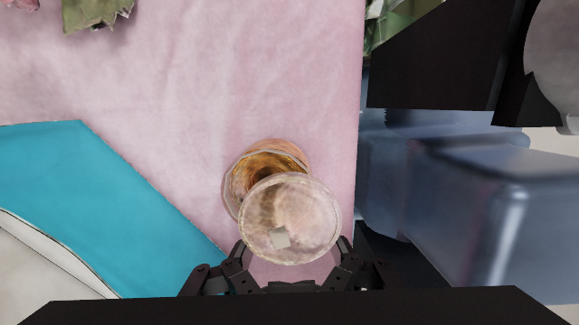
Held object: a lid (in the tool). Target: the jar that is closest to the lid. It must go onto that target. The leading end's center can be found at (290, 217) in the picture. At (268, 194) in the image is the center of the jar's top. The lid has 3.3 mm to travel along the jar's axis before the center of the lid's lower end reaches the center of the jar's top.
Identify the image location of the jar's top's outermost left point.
(223, 189)

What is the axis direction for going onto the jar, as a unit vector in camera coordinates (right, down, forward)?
[0.00, -0.29, 0.96]

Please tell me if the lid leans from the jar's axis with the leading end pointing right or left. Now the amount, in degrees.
left, 1°

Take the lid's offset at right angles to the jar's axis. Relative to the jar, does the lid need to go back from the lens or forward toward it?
Forward toward the lens, 19 mm.

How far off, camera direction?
19 mm too far from the camera.

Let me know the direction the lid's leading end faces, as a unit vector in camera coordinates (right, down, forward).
[-0.01, -0.30, 0.95]

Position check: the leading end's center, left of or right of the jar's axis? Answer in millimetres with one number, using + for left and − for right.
-21

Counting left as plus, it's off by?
-21 mm

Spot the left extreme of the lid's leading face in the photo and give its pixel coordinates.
(240, 213)

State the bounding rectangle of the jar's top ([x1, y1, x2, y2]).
[223, 150, 314, 232]
